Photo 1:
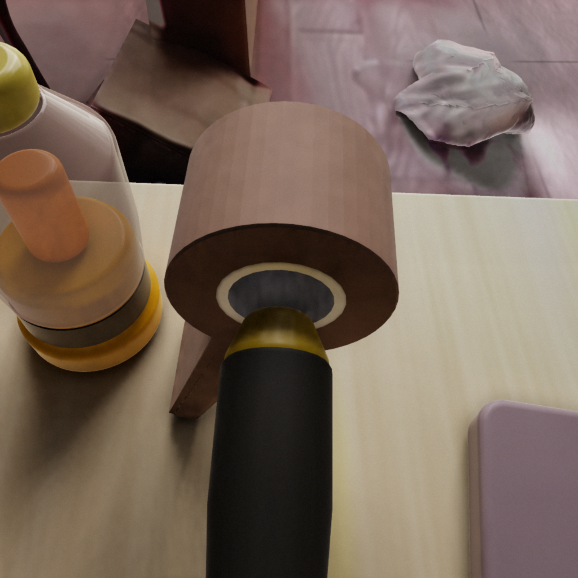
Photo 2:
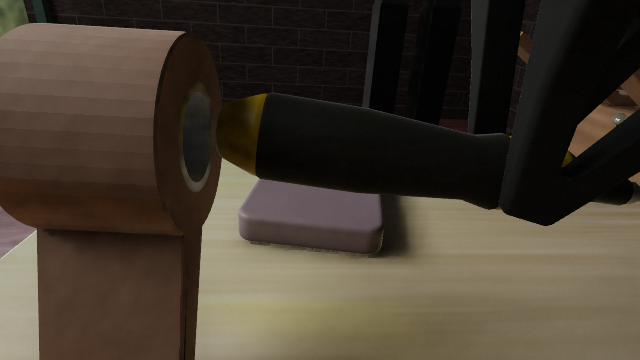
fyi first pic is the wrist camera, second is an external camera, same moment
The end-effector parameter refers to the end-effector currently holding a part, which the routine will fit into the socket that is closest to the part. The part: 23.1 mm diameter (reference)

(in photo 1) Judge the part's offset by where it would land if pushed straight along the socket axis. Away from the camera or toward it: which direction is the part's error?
Toward the camera.
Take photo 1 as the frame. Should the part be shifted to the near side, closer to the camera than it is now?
No
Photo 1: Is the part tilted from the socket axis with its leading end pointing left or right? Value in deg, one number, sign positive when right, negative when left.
-0.9
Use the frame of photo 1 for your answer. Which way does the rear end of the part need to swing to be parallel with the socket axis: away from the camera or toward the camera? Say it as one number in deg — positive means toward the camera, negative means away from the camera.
6.6
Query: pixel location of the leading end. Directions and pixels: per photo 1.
(278, 314)
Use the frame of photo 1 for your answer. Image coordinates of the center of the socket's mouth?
(281, 300)
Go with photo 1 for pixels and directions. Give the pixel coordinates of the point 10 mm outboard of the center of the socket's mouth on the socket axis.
(278, 339)
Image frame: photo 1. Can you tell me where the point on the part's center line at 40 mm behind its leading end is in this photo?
(269, 511)
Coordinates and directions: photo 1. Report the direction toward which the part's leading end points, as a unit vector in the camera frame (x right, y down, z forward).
[0.04, -0.89, 0.45]
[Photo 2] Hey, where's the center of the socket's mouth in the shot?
(198, 137)
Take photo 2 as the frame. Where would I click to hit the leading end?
(217, 128)
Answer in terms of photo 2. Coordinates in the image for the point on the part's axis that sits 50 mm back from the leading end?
(400, 157)
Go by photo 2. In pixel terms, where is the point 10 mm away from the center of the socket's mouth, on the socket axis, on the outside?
(236, 139)
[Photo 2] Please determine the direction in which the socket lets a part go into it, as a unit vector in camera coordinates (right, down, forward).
[-1.00, -0.05, -0.02]
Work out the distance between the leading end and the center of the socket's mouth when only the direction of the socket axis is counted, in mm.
5.3 mm
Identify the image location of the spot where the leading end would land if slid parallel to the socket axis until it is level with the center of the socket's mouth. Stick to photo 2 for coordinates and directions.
(197, 127)
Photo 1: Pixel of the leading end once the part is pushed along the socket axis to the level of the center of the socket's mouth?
(280, 293)
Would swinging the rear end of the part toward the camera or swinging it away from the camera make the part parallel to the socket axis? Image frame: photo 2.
toward
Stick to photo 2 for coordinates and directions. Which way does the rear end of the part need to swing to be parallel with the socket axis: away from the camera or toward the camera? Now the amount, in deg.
toward, 2.9°
